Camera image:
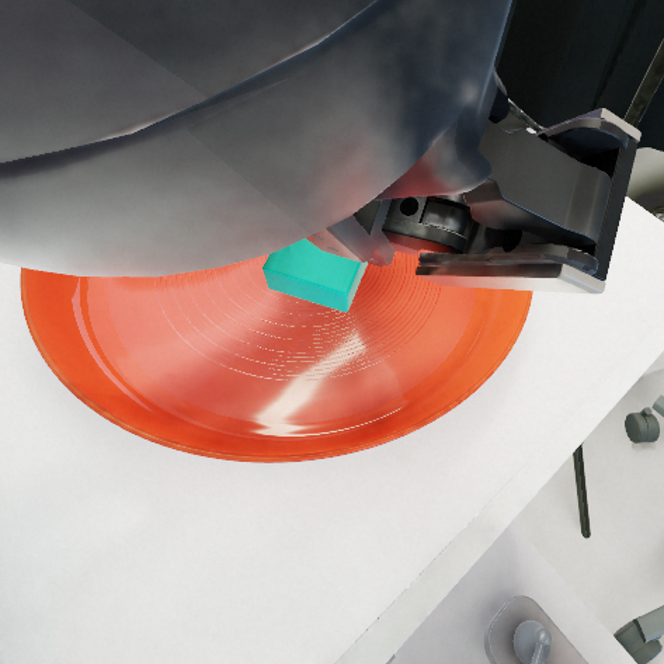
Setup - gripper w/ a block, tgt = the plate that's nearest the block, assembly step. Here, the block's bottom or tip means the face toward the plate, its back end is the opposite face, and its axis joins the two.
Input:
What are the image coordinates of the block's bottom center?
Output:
[340, 229]
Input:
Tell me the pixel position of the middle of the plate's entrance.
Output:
[307, 225]
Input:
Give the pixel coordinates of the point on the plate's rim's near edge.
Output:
[286, 456]
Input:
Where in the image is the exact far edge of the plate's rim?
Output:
[319, 99]
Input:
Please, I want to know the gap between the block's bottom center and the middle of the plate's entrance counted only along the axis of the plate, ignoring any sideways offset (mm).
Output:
13 mm
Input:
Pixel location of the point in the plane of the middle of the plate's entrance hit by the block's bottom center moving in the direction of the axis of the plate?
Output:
[338, 252]
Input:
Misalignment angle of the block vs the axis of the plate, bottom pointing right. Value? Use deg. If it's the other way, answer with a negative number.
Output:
4.4
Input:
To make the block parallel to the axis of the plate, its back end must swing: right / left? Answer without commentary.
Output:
right
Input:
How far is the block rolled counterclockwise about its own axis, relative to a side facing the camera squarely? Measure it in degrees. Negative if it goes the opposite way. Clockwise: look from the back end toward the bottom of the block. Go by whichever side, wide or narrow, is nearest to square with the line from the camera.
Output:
-22.5
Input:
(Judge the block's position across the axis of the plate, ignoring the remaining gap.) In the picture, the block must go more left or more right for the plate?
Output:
More left
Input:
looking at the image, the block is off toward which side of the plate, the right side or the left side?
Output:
the right side
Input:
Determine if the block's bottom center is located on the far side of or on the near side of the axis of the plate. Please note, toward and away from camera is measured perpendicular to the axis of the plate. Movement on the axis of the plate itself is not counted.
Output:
near side
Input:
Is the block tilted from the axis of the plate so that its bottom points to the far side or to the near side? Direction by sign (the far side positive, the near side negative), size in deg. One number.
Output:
11.9
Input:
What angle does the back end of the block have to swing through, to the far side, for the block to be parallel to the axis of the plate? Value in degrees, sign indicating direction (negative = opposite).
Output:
11.9
